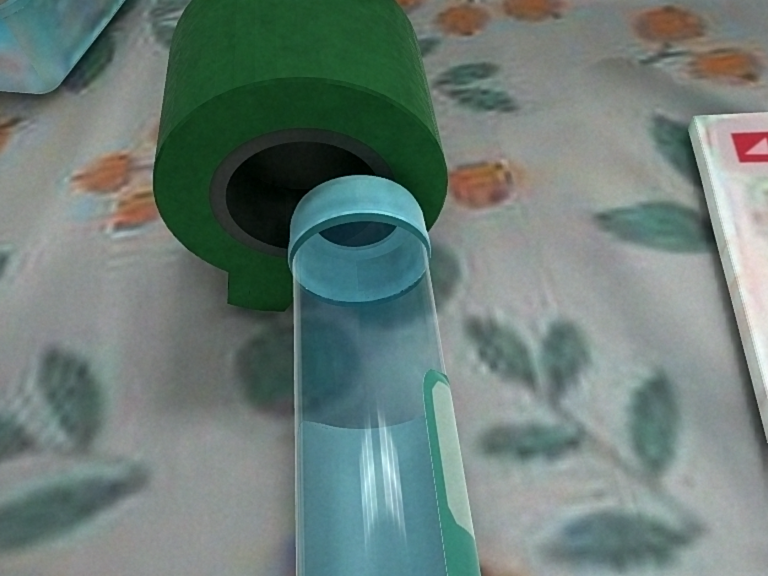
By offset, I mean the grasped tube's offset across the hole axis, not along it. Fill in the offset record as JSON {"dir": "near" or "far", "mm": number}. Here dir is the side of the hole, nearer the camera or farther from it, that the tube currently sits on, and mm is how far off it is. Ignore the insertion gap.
{"dir": "far", "mm": 3}
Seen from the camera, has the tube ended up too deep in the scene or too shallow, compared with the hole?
Too deep
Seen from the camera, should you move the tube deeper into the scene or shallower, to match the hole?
Shallower
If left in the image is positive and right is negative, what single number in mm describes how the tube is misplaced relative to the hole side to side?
-12 mm
